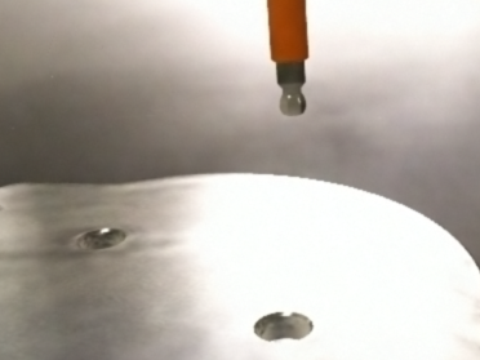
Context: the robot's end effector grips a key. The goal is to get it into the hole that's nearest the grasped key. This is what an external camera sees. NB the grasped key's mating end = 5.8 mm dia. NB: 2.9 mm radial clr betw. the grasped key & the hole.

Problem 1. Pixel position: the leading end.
(293, 114)
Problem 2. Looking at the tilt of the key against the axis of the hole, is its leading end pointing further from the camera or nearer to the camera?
Nearer
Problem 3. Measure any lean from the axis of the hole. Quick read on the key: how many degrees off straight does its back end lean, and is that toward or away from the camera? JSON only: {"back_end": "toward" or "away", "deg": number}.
{"back_end": "away", "deg": 5.0}
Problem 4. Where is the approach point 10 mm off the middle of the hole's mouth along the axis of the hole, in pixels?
(281, 286)
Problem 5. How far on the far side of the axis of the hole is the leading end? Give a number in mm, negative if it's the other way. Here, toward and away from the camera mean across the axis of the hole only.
5.8
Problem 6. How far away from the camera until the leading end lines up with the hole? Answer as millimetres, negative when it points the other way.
-5.8
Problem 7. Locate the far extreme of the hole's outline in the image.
(282, 313)
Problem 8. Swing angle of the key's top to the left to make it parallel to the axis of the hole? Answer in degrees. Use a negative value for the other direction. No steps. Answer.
-0.8
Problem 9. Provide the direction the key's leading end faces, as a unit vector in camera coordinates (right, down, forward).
[0.06, 0.96, 0.28]
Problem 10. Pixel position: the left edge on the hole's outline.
(255, 328)
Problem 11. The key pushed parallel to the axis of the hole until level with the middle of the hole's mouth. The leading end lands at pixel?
(302, 312)
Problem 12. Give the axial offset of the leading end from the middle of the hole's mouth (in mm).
46.3 mm
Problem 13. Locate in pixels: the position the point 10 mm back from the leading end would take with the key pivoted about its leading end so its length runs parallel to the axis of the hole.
(291, 66)
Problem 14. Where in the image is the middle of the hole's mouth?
(283, 326)
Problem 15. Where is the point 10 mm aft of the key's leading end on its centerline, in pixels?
(290, 65)
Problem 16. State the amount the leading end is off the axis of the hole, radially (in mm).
7.3 mm
